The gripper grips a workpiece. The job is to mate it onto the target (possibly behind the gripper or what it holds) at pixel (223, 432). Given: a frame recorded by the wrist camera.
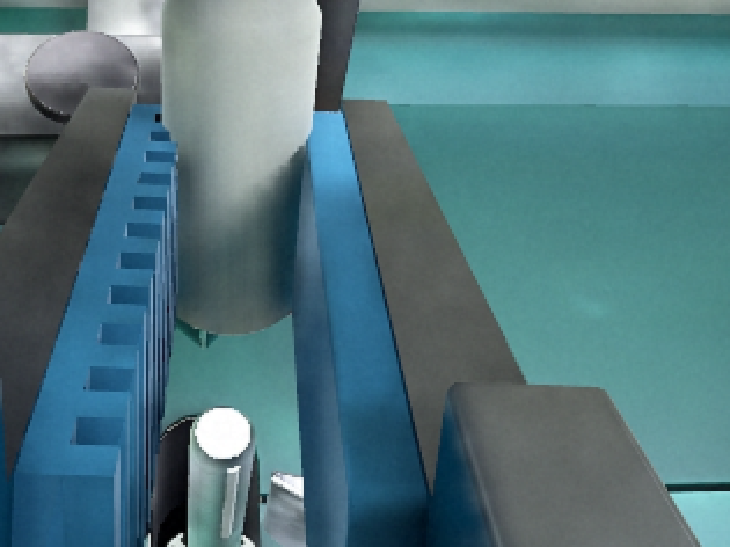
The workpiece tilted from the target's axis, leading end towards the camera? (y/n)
Yes
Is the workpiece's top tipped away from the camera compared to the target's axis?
Yes
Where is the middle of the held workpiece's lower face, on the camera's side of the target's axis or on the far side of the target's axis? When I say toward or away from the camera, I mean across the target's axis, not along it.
Camera's side
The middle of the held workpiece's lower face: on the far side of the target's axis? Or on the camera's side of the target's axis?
Camera's side
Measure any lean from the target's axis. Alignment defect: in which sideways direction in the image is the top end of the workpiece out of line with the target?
Left
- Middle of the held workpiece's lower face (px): (229, 292)
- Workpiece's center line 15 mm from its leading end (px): (236, 141)
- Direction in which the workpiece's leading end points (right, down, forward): [-0.05, 0.78, 0.62]
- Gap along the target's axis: 36.4 mm
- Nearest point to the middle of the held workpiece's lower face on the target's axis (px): (237, 263)
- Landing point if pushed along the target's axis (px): (217, 456)
